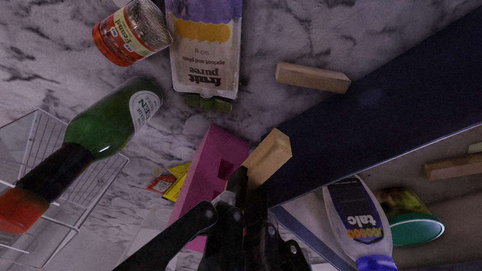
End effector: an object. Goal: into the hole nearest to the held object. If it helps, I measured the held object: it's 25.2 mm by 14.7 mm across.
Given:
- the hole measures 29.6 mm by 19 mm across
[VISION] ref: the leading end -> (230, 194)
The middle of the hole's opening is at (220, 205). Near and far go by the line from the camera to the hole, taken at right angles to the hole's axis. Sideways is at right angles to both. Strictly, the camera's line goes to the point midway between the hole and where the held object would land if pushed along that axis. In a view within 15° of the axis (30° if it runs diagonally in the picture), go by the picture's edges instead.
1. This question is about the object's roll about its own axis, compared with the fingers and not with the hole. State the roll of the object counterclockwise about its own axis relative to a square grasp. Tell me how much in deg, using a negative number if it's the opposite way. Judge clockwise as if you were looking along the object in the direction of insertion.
-6
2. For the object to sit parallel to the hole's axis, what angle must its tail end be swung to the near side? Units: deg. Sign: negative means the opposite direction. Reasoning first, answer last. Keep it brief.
If it were straight, the object would be seen about 41° from end-on
It's seen about 45° from end-on
Its tail end leans 45 - 41 = 4° to the far side, so its leading end points to the near side
=> 4
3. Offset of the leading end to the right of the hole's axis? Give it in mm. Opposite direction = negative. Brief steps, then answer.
Leading end at (230, 194), hole at (220, 205)
Gap along the axis ≈ 21.9 mm
Pushed straight in, it lands at (219, 205)
Its miss has a component of 0.5 px left
Scale that way ≈ 1.02 px/mm
Offset = 0.5 / 1.02 = 0.5 mm
=> -0.5
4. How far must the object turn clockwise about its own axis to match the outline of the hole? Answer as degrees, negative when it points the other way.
-6
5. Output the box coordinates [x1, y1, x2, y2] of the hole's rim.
[208, 189, 230, 223]
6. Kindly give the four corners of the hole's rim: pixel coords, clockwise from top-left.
(214, 189), (230, 196), (226, 223), (208, 216)
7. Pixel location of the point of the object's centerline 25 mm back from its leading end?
(245, 179)
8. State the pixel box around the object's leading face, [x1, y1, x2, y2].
[220, 180, 238, 209]
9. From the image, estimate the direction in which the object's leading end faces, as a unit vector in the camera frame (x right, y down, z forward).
[-0.54, 0.68, 0.50]
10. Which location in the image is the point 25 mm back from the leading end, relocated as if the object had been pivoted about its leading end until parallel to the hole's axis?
(244, 180)
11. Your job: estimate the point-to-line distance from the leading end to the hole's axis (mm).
0.6
